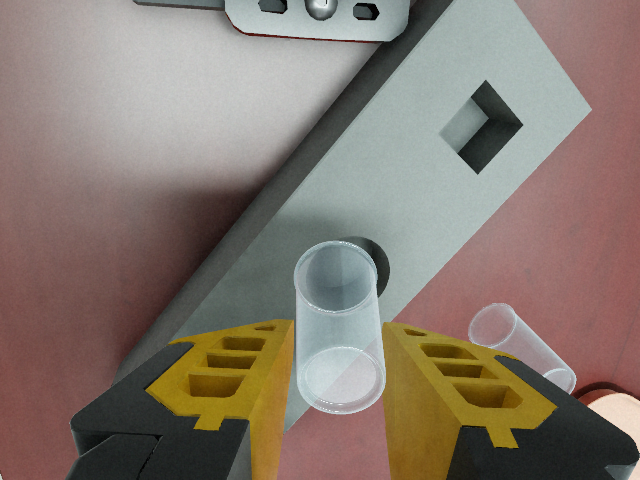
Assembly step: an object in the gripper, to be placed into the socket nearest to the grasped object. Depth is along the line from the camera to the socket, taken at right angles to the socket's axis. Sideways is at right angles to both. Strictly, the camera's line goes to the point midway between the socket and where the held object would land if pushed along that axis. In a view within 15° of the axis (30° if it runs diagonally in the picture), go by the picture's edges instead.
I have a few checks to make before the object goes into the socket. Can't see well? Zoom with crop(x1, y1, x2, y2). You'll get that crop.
crop(230, 170, 460, 400)
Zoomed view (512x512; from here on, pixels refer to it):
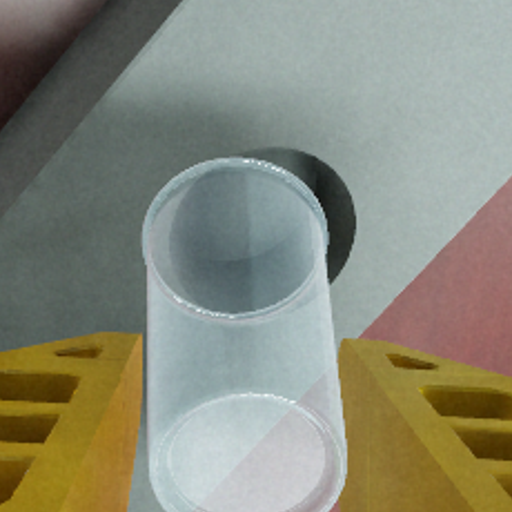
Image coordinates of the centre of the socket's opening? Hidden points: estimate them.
[264, 237]
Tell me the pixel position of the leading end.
[234, 240]
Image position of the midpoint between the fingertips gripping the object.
[241, 380]
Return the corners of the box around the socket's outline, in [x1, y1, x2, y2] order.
[169, 147, 355, 319]
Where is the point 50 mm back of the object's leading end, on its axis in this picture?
[246, 441]
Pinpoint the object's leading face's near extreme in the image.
[194, 164]
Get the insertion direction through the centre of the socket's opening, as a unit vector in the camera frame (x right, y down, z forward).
[-0.20, -0.37, 0.91]
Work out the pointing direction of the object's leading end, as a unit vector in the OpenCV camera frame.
[0.01, -0.41, 0.91]
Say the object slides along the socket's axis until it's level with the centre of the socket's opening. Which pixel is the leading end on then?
[223, 218]
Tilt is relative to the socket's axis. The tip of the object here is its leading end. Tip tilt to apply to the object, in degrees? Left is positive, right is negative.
+11°
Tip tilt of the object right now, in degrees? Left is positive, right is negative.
-11°
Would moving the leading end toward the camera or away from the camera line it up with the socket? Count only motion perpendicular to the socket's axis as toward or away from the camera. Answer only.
away
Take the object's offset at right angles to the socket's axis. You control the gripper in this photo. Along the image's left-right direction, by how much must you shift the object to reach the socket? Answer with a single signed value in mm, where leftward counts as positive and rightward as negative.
-5 mm
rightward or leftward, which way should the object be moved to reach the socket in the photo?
rightward
